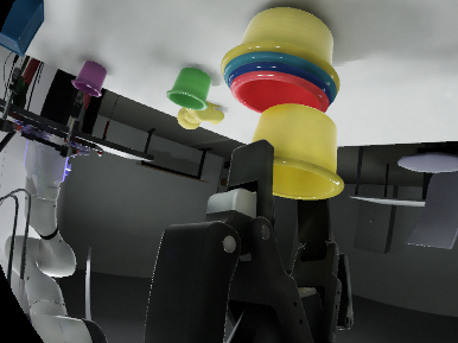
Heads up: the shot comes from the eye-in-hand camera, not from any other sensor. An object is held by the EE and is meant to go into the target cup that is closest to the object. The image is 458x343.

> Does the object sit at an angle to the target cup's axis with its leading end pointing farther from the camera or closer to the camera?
Farther

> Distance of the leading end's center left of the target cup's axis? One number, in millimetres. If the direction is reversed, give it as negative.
-16.2

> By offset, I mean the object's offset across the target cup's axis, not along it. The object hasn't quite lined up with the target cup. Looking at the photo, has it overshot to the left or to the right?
It has overshot to the right.
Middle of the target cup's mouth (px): (278, 102)
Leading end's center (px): (298, 126)
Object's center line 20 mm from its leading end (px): (293, 153)
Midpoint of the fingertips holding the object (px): (287, 165)
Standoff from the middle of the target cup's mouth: 15.2 mm
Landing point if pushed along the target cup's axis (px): (301, 106)
